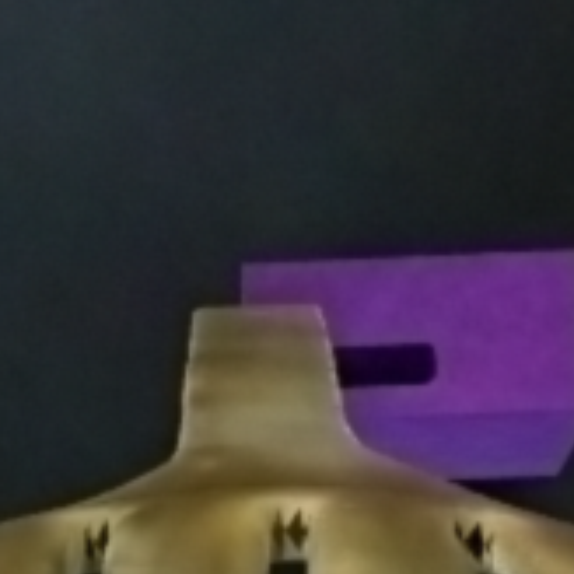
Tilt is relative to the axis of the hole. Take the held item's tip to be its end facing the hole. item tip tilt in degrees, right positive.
-3

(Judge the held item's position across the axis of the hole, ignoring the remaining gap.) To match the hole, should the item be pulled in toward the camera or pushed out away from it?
Pulled in

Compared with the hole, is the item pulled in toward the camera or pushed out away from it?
Pushed out

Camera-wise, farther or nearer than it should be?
Farther

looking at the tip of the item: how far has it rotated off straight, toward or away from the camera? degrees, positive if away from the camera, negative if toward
+24°

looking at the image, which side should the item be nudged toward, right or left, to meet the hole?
right
